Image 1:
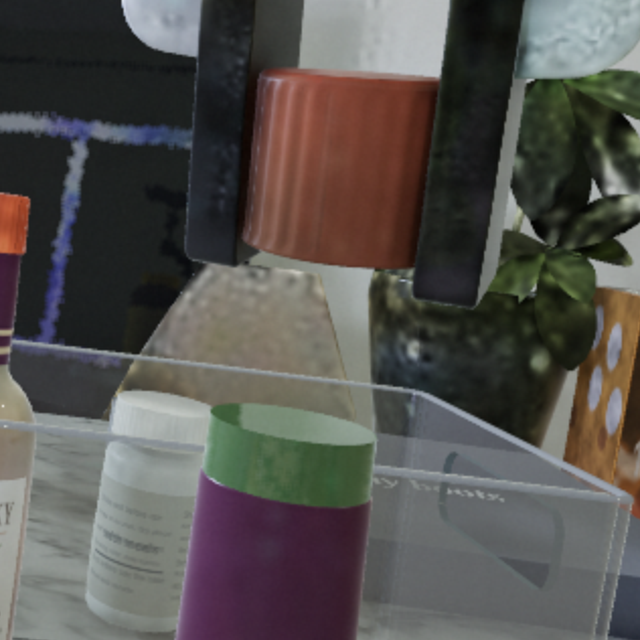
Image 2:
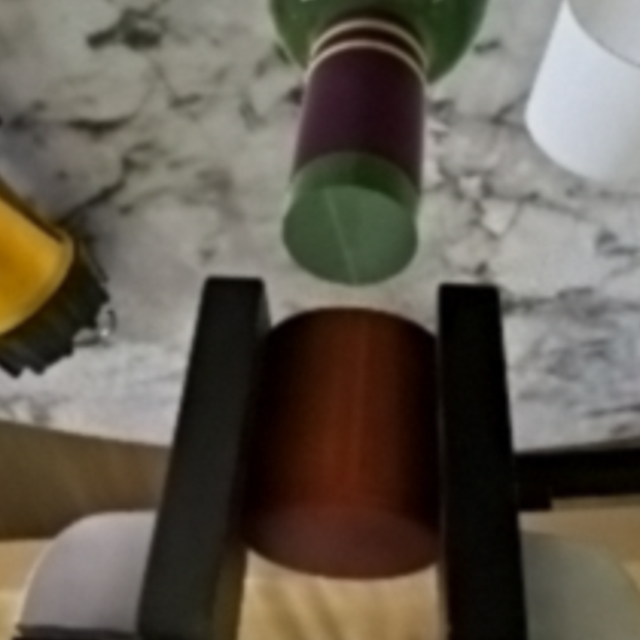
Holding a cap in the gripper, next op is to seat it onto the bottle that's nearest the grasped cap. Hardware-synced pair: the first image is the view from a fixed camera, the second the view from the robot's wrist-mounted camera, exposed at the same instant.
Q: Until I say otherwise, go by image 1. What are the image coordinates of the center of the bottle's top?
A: x=292, y=422
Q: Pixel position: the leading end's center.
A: x=337, y=247
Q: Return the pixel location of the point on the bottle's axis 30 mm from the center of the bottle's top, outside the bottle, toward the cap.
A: x=322, y=187
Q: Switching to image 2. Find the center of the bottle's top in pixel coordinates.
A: x=349, y=238
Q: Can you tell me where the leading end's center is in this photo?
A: x=353, y=357
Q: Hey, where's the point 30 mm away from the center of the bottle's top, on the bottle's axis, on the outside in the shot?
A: x=329, y=417
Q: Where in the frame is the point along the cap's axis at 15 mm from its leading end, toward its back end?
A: x=346, y=479
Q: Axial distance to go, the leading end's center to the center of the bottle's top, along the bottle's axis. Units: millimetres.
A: 23 mm
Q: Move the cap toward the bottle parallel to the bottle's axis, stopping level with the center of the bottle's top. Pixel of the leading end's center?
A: x=365, y=229
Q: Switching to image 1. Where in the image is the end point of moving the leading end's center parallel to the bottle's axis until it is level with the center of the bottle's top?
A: x=314, y=424
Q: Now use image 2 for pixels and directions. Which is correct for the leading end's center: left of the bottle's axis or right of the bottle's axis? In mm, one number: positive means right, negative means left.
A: +2
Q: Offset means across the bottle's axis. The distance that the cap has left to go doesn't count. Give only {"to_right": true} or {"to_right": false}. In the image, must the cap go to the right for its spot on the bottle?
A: {"to_right": false}
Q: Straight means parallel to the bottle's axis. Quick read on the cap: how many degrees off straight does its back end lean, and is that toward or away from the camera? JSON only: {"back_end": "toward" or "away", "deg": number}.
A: {"back_end": "away", "deg": 8.9}
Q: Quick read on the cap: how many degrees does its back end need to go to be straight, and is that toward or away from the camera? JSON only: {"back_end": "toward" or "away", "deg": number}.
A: {"back_end": "toward", "deg": 8.9}
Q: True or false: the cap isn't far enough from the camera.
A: True
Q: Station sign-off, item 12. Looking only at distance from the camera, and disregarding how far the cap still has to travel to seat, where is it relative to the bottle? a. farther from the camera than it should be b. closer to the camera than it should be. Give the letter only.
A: b
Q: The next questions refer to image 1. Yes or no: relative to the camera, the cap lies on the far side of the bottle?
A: Yes
